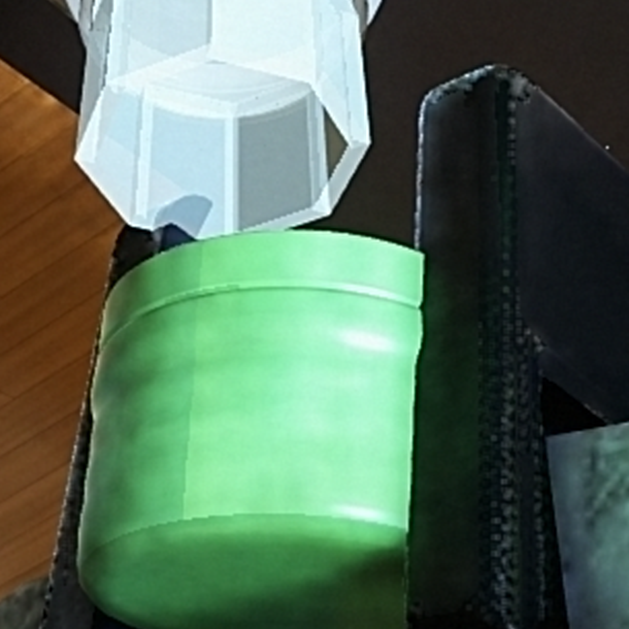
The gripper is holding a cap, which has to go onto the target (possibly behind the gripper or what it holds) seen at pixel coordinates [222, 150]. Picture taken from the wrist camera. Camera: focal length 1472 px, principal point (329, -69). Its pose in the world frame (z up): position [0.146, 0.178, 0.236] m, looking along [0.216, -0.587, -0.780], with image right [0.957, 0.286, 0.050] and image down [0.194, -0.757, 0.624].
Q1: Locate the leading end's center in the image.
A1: (300, 326)

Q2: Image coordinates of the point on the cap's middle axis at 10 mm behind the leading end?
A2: (294, 477)

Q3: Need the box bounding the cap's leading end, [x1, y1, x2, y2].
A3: [104, 228, 496, 407]

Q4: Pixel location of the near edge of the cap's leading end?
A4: (300, 228)

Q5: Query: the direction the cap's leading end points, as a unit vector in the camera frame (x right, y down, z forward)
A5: [0.02, -0.75, 0.66]

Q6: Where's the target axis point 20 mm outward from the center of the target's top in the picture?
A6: (219, 396)

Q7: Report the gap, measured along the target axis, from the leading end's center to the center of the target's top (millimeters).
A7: 12.2

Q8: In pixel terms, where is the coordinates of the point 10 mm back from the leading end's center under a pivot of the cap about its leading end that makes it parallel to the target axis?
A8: (305, 463)

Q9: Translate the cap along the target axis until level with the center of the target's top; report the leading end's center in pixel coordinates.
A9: (294, 186)

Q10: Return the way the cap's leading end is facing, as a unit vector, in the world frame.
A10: [0.02, 0.19, -0.98]

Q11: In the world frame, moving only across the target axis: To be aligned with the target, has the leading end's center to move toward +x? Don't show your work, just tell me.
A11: no

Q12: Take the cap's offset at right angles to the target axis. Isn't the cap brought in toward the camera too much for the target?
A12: No

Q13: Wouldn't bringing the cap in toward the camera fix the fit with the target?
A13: Yes

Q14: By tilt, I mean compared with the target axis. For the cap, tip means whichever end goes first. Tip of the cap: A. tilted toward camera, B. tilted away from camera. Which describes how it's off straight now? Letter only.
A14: A

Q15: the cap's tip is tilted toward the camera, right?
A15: yes

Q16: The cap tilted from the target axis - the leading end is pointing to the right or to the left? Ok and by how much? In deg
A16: 4° right

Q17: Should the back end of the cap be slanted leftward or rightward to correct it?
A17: It should be slanted rightward.

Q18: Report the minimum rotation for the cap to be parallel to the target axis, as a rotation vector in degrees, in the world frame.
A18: [-11, 1, 0]

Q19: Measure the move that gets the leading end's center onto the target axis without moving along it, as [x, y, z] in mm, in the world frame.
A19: [-6.0, 2.5, 0.0]

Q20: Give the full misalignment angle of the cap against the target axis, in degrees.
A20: 11
